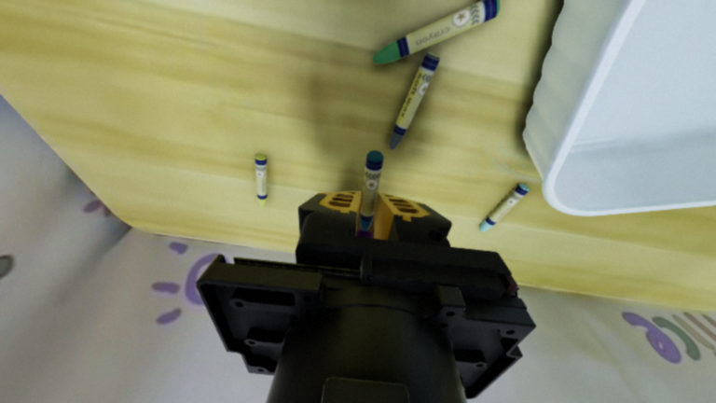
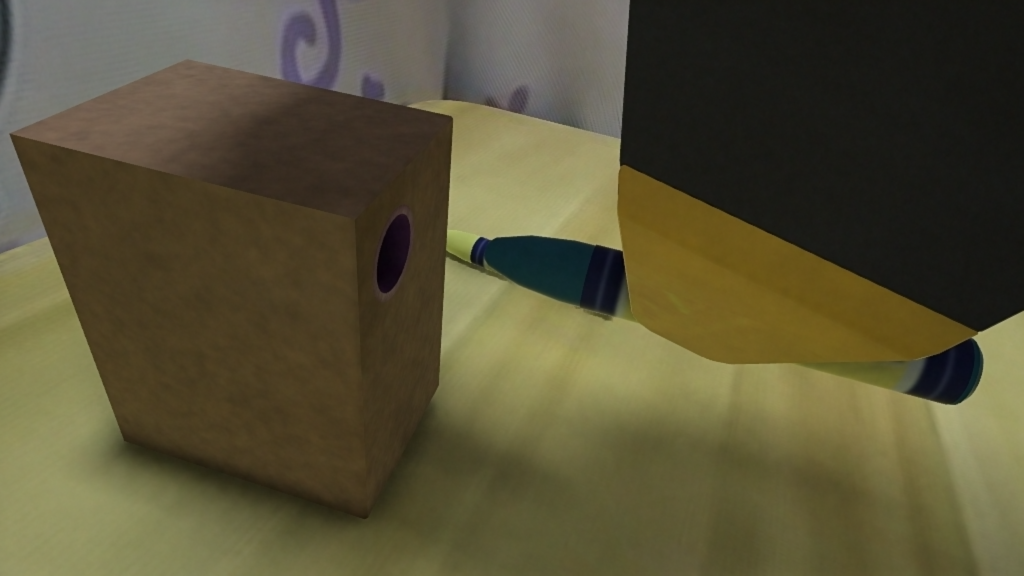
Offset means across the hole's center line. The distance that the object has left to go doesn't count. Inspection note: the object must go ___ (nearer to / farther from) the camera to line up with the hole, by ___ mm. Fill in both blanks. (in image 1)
Farther from, 4.8 mm
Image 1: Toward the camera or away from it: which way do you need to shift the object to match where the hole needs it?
Away
